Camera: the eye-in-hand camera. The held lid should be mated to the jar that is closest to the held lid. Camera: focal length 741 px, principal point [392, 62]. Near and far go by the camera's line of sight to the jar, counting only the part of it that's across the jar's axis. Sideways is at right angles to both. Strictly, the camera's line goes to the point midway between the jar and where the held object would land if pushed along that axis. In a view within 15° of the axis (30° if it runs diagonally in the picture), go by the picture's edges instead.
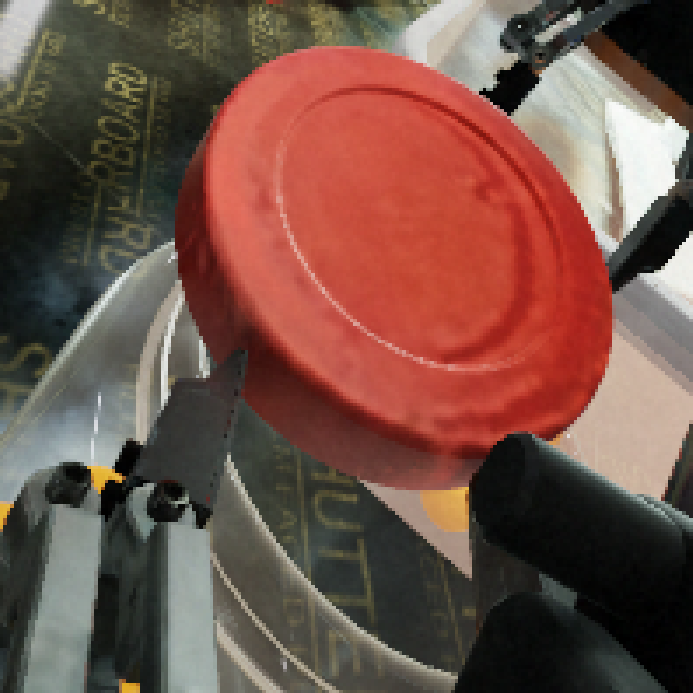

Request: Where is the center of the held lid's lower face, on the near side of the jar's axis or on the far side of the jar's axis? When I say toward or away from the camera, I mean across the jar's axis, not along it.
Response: Far side
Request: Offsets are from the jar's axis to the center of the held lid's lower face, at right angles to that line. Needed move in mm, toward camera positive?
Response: 11.0 mm
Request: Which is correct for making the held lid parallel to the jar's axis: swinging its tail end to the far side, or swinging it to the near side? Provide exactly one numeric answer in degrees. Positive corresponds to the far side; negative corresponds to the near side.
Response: 16
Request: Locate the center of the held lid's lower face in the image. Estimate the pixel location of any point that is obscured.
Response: [391, 251]
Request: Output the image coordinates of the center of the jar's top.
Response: [414, 398]
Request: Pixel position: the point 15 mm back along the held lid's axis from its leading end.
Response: [415, 224]
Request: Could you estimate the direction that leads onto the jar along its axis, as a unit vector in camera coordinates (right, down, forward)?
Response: [-0.58, 0.74, 0.34]
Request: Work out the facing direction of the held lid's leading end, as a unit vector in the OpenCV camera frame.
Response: [-0.46, 0.67, 0.58]
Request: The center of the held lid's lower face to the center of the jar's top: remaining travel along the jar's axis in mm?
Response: 21.1 mm
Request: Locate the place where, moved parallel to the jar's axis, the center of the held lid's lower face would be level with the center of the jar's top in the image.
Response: [351, 296]
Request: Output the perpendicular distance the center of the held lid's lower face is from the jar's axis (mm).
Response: 34.8
